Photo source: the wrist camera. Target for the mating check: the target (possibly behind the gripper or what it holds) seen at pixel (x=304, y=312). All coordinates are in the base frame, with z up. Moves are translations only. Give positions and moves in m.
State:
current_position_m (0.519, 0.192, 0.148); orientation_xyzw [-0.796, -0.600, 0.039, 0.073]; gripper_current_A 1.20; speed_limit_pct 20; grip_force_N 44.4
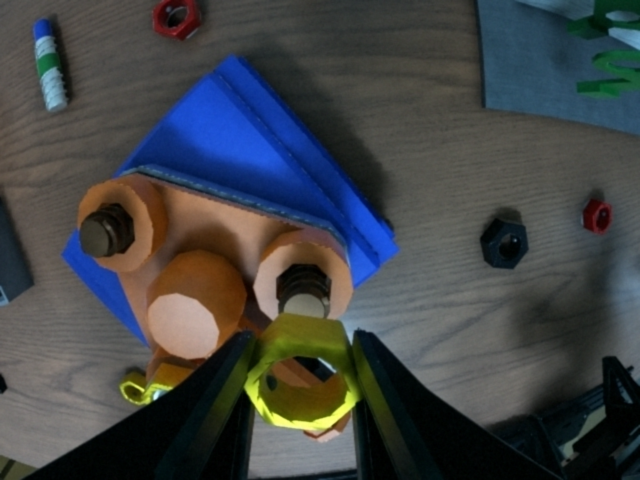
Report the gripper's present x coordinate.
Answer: 0.519

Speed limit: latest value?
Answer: 20%
